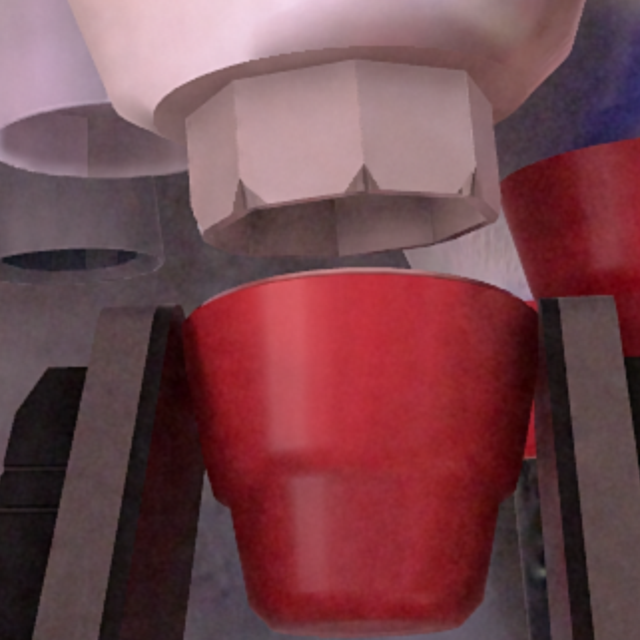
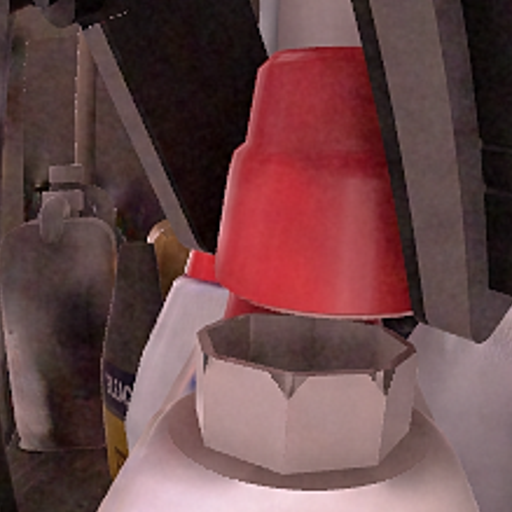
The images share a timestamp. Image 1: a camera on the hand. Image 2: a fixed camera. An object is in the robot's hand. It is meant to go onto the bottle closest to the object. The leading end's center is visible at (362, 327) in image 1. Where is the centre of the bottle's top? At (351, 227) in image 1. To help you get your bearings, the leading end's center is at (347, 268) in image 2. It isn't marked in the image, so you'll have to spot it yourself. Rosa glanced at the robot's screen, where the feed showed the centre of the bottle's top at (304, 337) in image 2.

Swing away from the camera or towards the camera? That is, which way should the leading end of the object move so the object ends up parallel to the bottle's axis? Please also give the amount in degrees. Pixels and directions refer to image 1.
towards, 9.6°
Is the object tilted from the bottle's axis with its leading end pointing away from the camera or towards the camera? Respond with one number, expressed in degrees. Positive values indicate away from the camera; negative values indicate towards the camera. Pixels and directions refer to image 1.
+9.6
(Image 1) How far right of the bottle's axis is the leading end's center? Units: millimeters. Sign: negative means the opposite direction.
+0.3
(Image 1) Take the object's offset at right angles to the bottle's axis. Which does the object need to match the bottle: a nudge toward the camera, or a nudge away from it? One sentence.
It needs a nudge toward the camera.
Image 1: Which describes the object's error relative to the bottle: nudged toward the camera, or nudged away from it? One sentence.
It's nudged away from the camera.
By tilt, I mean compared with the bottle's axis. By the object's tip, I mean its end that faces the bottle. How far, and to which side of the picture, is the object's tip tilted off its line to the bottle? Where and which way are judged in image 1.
3.9° to the right
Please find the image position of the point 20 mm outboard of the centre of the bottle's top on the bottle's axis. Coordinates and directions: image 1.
(369, 444)
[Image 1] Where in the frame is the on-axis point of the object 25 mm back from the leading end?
(365, 591)
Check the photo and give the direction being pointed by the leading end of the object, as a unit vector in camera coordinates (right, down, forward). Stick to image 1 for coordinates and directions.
[-0.02, -0.93, 0.37]
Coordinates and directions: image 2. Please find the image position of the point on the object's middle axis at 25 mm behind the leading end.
(346, 76)
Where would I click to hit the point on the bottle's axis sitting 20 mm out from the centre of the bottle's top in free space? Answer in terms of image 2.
(313, 176)
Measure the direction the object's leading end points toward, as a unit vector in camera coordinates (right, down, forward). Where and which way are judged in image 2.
[0.04, 0.86, 0.51]
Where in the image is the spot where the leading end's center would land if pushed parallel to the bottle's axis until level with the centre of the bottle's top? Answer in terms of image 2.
(343, 328)
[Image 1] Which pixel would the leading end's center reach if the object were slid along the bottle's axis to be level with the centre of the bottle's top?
(355, 244)
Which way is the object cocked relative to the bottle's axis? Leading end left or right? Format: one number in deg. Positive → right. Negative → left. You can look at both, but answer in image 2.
+3.6
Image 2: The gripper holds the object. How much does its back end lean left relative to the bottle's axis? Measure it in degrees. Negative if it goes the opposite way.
+3.6
